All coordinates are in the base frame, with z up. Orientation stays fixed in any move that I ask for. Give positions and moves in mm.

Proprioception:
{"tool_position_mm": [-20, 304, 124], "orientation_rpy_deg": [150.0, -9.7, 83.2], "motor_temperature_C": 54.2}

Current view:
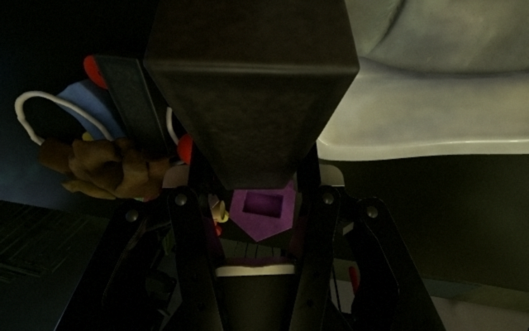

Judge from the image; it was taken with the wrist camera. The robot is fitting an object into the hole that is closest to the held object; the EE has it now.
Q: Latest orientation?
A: [150.0, -9.7, 83.2]
